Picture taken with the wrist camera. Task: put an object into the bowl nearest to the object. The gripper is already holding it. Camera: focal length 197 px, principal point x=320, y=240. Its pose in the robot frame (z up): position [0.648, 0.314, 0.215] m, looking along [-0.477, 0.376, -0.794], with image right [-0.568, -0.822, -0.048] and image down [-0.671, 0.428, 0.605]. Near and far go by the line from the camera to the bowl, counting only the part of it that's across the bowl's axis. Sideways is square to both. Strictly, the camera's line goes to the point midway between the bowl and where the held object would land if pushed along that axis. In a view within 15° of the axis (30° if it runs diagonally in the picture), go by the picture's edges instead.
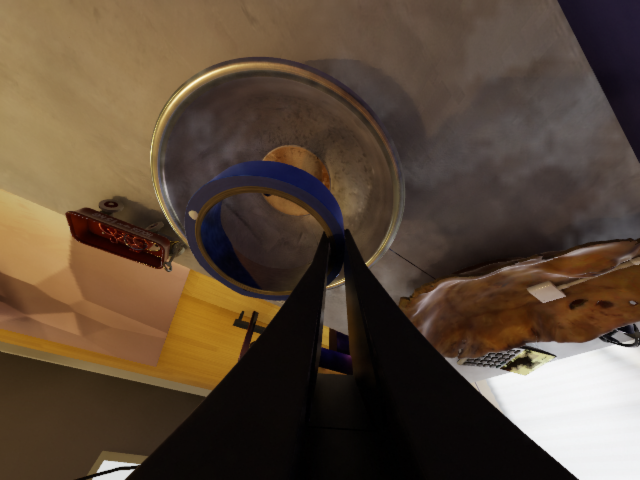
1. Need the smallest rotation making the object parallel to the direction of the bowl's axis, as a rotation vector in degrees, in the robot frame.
[0, 0, 0]
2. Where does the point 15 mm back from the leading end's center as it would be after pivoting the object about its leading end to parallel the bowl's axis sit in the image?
x=270, y=244
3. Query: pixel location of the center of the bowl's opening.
x=281, y=219
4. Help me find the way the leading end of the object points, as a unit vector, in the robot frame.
[-0.01, 0.01, -1.00]
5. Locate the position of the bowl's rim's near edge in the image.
x=332, y=90
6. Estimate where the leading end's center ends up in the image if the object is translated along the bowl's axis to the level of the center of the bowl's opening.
x=283, y=211
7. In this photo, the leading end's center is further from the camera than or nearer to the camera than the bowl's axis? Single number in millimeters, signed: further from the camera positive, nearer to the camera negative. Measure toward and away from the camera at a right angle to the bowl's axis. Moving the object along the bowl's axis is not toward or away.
-7.4
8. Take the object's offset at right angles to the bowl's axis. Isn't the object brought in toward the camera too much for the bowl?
Yes
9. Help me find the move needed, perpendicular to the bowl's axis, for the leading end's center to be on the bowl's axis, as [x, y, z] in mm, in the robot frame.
[-4.6, 5.9, 0.0]
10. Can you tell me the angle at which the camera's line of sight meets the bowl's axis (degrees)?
34.0
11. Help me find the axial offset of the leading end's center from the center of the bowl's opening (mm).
27.1
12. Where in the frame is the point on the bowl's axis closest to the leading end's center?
x=273, y=238
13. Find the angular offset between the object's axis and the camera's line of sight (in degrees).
37.2
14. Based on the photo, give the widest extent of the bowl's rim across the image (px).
248
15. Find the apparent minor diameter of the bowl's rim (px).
208
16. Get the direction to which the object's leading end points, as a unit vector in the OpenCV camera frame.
[0.05, -0.60, 0.80]
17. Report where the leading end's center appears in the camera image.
x=275, y=230
